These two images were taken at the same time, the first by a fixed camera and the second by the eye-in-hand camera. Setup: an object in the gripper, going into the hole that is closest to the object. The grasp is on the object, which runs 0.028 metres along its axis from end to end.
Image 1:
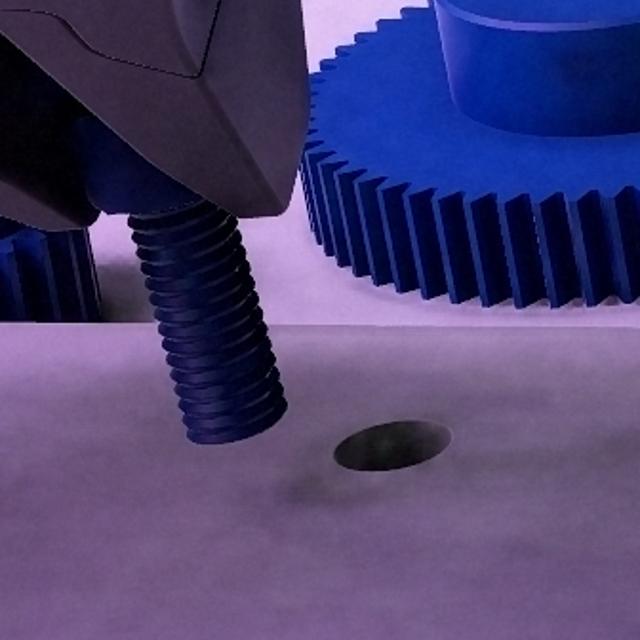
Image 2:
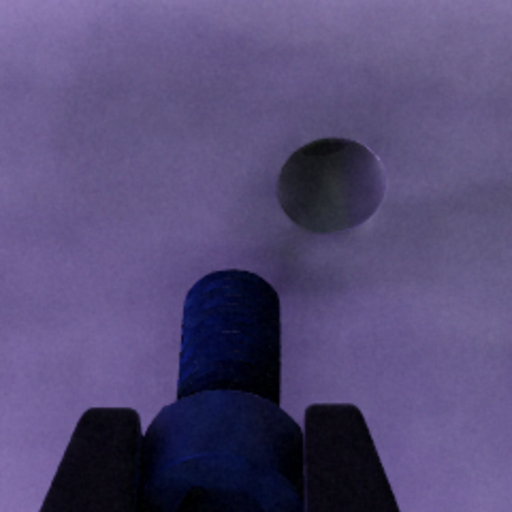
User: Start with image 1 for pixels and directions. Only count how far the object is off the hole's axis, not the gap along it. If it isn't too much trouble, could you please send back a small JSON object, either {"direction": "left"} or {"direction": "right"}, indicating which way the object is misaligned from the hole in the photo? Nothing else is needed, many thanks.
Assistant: {"direction": "left"}
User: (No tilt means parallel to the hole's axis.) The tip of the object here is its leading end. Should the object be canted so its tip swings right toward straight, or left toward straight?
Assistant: Left
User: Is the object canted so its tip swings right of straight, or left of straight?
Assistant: Right
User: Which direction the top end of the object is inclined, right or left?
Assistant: It is inclined to the left.
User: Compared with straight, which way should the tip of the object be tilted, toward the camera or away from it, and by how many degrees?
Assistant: Away from the camera, 2°
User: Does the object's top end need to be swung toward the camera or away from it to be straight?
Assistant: The top end needs to be swung toward the camera.
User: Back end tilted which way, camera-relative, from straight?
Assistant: Away from the camera.
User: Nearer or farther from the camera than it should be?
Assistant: nearer
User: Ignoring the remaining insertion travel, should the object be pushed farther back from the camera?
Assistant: Yes.
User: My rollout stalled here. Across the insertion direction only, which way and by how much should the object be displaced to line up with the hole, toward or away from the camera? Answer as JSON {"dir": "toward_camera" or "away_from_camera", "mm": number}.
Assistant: {"dir": "away_from_camera", "mm": 3.4}
